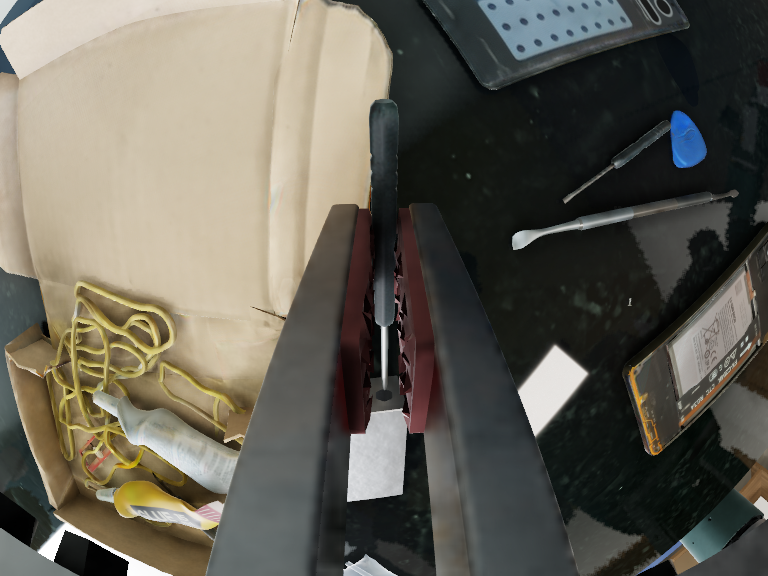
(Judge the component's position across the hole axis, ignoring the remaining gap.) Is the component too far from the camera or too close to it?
Too far from the camera, by 1.7 mm.
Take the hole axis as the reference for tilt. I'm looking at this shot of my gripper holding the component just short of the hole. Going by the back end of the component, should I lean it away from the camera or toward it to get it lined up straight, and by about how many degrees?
Away from the camera, 18°
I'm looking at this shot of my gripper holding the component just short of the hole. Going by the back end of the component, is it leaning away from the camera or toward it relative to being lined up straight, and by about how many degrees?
Toward the camera, 18°
